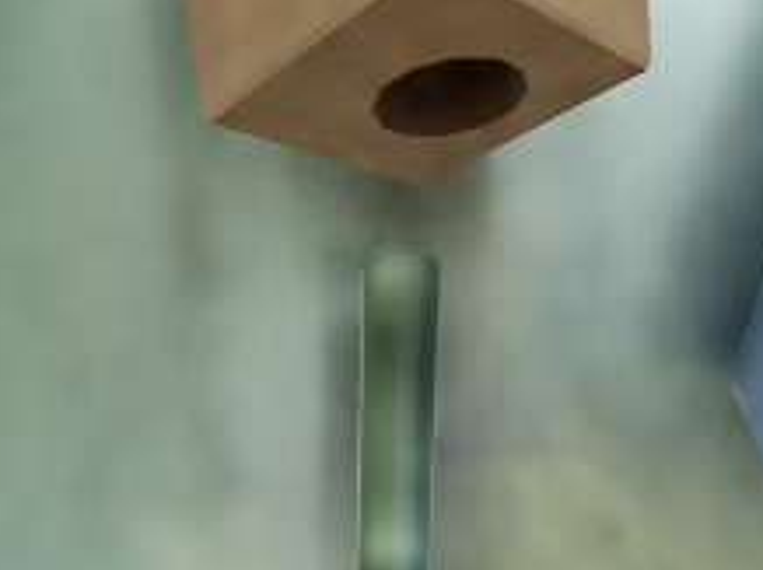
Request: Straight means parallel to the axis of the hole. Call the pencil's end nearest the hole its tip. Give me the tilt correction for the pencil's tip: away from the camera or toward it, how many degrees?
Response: Toward the camera, 1.8°
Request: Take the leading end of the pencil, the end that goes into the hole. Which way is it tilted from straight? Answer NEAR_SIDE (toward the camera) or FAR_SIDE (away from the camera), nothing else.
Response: FAR_SIDE
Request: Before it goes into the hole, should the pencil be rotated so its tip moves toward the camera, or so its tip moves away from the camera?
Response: It should be rotated so its tip moves toward the camera.
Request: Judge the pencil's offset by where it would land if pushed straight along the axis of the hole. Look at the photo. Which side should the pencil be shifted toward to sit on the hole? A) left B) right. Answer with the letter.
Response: B
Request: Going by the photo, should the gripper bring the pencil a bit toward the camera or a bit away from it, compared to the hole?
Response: A bit toward the camera, 19 mm.
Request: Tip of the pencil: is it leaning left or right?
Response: Right.
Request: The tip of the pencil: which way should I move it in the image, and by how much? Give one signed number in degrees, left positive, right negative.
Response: 8.0°
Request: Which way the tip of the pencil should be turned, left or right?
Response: It should be turned to the left.
